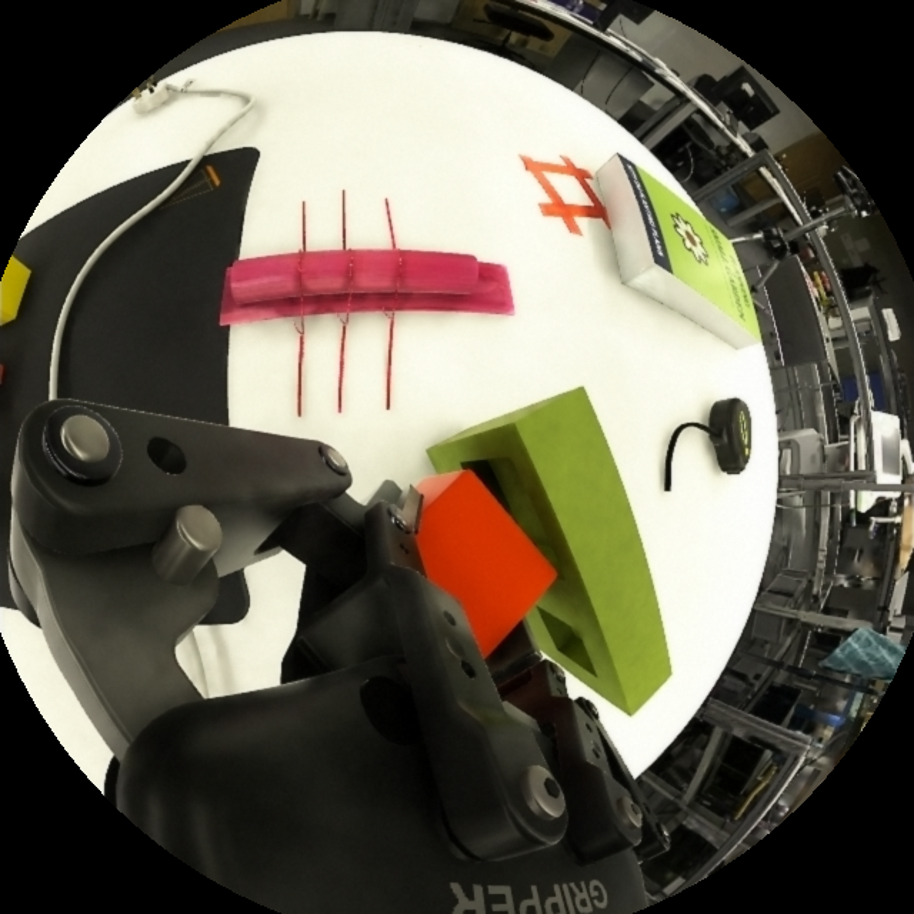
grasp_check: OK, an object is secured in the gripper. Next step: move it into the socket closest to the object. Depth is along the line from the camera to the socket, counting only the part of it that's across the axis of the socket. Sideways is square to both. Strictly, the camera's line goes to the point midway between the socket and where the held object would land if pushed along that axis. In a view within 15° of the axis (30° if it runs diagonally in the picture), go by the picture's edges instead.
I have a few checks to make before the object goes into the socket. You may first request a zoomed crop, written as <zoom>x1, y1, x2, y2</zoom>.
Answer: <zoom>340, 370, 650, 680</zoom>
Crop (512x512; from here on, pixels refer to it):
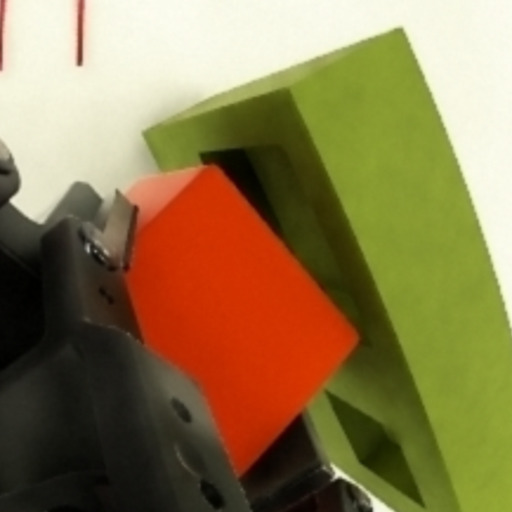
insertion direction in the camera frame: [0.84, -0.45, 0.30]
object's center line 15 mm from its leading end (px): (197, 295)
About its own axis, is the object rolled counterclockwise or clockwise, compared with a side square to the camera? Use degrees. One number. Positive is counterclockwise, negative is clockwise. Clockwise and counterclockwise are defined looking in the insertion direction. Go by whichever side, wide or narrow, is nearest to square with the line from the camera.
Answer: -21
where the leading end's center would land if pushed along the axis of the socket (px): (277, 227)
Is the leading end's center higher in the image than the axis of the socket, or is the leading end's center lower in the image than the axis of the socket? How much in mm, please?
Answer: 2.9 mm higher
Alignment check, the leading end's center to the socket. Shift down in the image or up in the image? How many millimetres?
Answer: 2.9 mm down
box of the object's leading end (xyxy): [143, 159, 366, 338]
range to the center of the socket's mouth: 13.7 cm
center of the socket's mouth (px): (276, 241)
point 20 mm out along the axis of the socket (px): (208, 284)
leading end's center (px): (242, 248)
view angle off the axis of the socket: 70°
